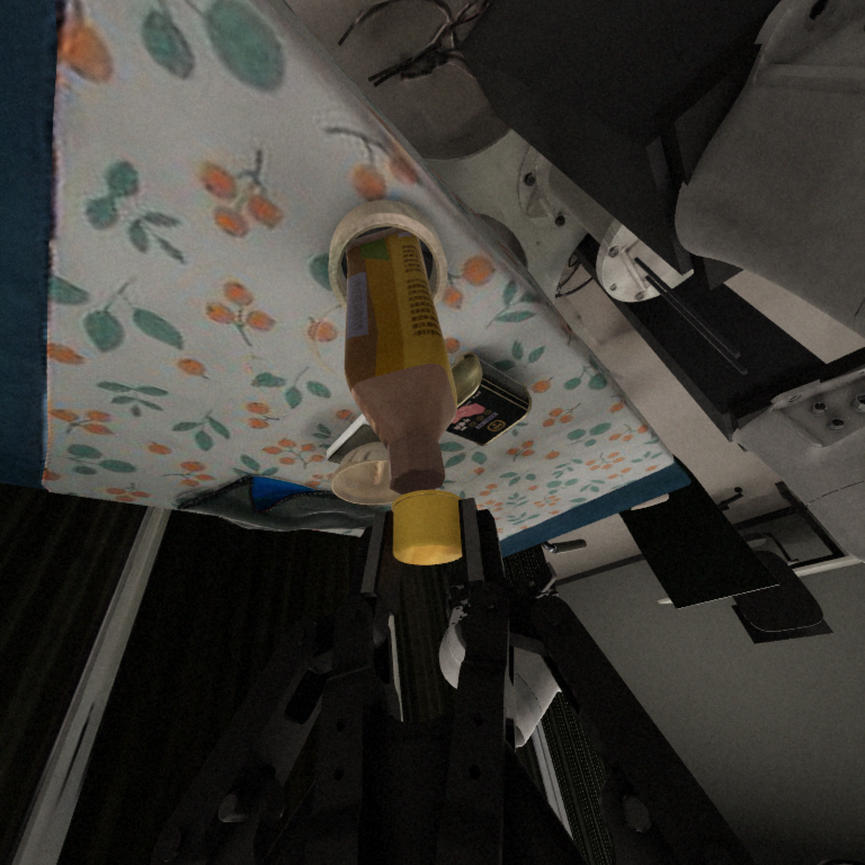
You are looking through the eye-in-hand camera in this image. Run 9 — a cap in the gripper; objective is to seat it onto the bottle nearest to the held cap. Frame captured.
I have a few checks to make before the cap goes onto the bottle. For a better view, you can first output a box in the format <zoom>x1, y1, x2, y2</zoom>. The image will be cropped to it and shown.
<zoom>340, 450, 470, 580</zoom>
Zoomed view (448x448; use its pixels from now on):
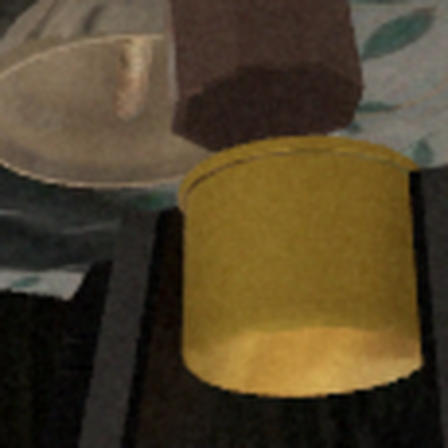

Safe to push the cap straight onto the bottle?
No. Tilt the cap's back end 5.6° to the right, pivoting on its leading end. Shift the cap 3.1 mm to the left and 3.6 mm nearer to the camera. Then guide it straight on.

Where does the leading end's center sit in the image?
(302, 191)

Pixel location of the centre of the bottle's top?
(268, 111)

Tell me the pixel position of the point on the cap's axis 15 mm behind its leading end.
(307, 304)

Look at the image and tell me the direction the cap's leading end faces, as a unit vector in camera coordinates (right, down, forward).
[-0.04, -0.80, 0.60]

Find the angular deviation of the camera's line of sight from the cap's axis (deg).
65.9°

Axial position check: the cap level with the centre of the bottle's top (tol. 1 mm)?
no

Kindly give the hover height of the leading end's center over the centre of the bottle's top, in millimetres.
10.4 mm

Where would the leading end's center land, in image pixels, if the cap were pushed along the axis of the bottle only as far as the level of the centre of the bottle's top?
(292, 120)
